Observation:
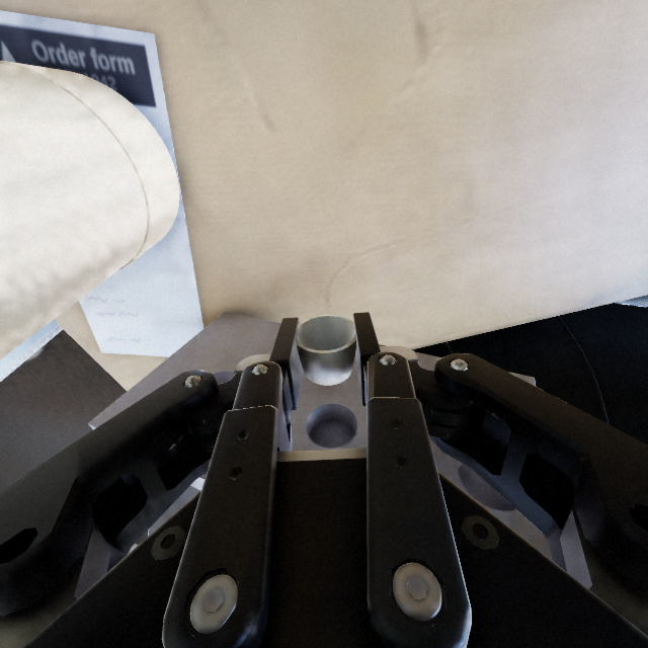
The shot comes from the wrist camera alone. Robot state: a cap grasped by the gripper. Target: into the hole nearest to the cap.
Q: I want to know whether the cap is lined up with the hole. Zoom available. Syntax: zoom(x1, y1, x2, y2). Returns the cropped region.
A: zoom(260, 330, 460, 530)
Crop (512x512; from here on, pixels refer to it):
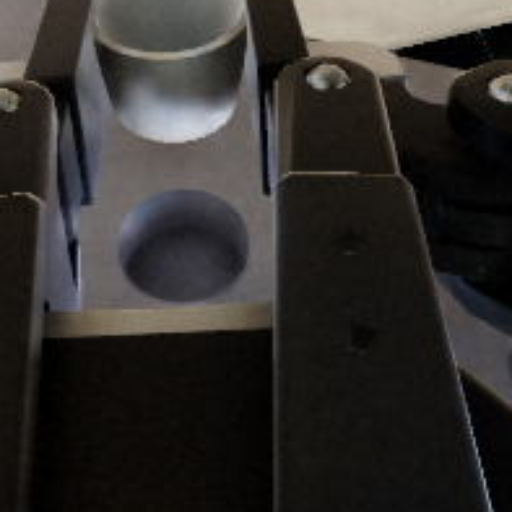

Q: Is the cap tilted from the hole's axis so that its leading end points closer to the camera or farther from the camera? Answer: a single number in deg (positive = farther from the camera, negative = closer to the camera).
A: -1

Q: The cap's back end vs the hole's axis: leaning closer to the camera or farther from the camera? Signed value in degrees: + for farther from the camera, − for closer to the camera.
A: +1

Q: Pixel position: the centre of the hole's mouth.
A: [182, 241]

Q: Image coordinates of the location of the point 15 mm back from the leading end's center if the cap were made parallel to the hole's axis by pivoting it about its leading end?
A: [170, 32]

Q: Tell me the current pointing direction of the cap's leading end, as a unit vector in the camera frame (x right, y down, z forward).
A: [0.06, 0.82, 0.56]

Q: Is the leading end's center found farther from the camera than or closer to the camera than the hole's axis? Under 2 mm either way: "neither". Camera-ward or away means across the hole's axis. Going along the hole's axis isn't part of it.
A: Farther

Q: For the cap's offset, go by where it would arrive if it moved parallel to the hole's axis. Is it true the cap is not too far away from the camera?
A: No

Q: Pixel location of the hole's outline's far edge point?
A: [178, 188]

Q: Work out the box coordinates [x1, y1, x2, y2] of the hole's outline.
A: [116, 189, 249, 302]

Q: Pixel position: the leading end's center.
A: [175, 99]

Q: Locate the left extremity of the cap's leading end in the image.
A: [112, 104]

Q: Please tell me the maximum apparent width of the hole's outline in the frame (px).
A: 133

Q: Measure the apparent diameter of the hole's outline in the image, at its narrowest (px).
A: 113

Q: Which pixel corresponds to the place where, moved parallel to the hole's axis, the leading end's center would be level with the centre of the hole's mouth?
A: [184, 217]

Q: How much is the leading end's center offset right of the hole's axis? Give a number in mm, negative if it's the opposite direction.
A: +1

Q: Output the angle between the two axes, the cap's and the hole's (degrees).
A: 1
